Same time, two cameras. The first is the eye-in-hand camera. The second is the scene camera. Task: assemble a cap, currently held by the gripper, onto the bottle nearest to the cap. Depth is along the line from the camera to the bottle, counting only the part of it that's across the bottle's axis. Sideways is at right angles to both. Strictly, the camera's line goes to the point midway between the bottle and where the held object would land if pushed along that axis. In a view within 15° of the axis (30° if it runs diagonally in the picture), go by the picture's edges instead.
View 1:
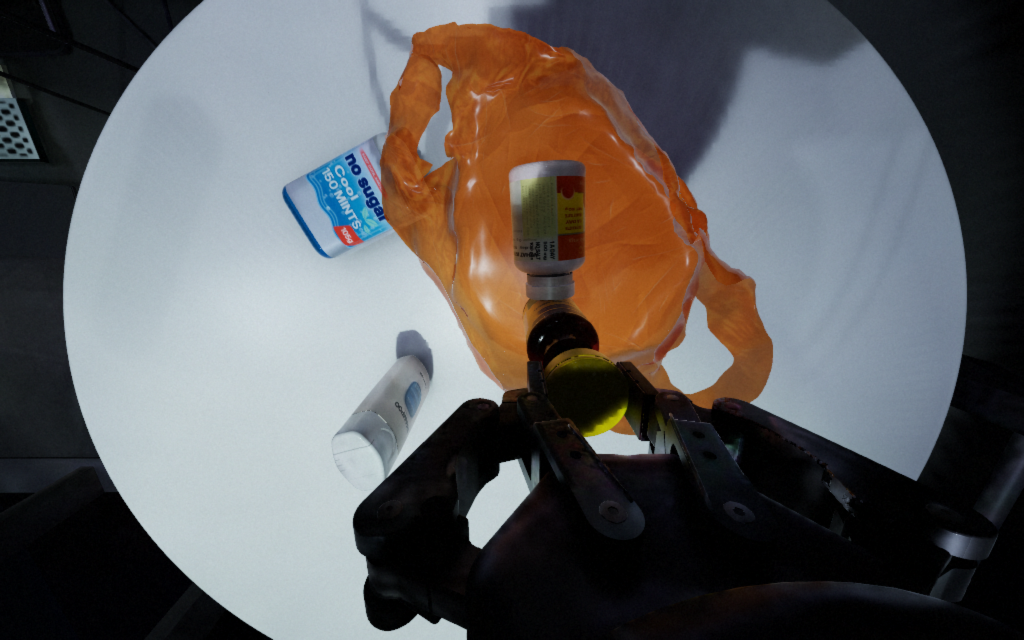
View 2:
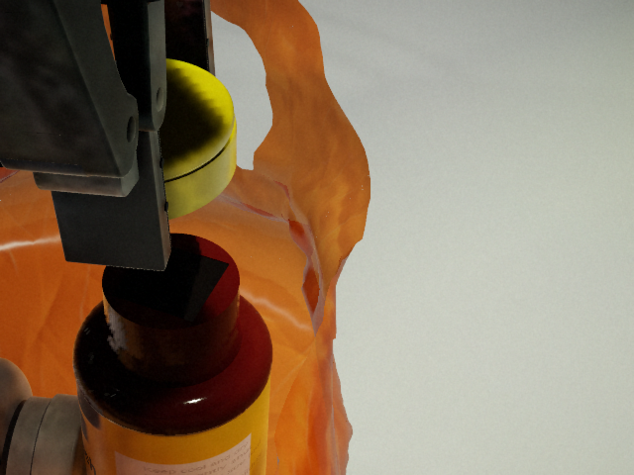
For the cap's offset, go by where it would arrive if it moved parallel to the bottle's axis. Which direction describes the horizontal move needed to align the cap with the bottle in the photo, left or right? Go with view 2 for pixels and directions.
Right
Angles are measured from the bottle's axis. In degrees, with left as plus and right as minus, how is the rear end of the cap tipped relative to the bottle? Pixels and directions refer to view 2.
+4°
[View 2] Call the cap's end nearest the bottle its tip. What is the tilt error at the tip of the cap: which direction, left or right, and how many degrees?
Right, 4°
